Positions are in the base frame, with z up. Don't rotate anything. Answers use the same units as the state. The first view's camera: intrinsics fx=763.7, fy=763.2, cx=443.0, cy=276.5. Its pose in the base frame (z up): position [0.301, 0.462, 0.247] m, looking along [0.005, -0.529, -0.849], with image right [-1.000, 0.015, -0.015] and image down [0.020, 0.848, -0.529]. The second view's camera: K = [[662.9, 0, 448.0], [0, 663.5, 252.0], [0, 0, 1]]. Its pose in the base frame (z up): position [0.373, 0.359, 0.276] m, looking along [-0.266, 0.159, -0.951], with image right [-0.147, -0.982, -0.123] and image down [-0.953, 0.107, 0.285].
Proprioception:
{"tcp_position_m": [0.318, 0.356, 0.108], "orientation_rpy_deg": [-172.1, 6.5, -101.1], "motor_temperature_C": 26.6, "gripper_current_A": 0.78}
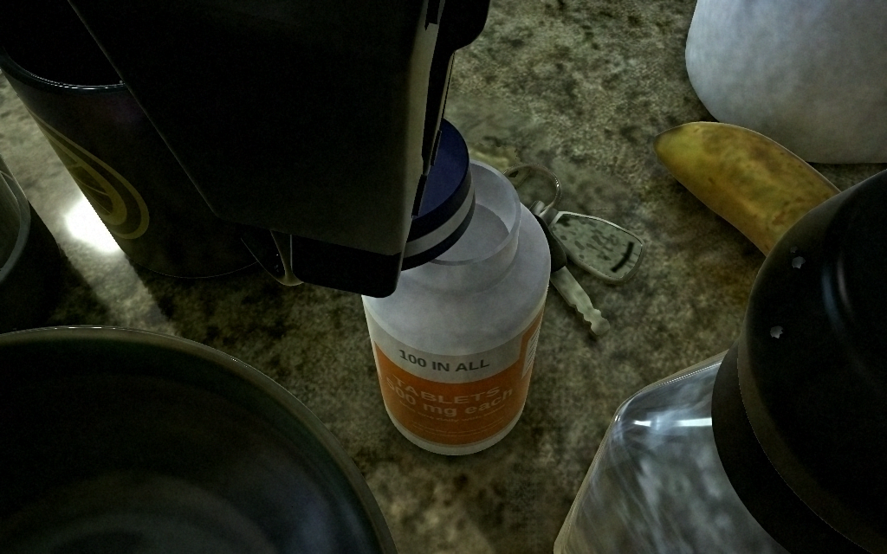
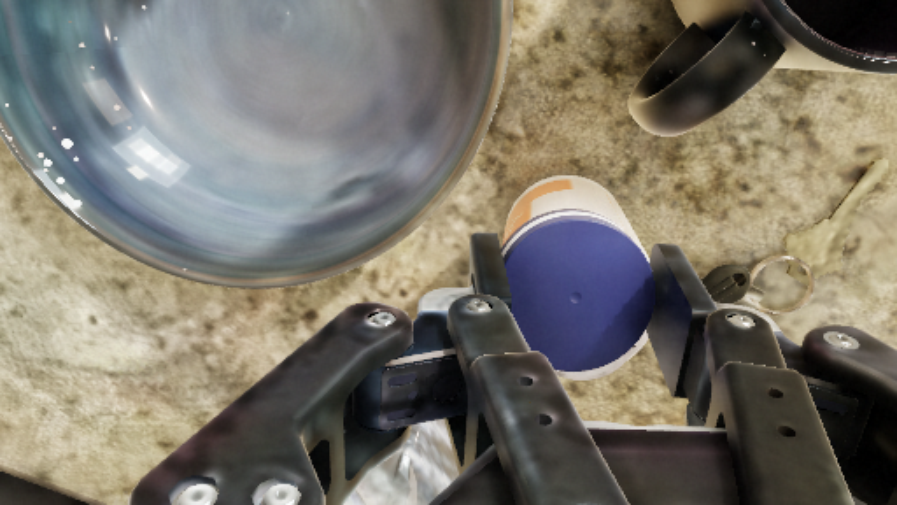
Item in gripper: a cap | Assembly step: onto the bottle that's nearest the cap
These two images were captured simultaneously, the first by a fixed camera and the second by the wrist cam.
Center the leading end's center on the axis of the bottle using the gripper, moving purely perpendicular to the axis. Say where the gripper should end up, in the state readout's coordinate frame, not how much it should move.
[0.303, 0.354, 0.108]
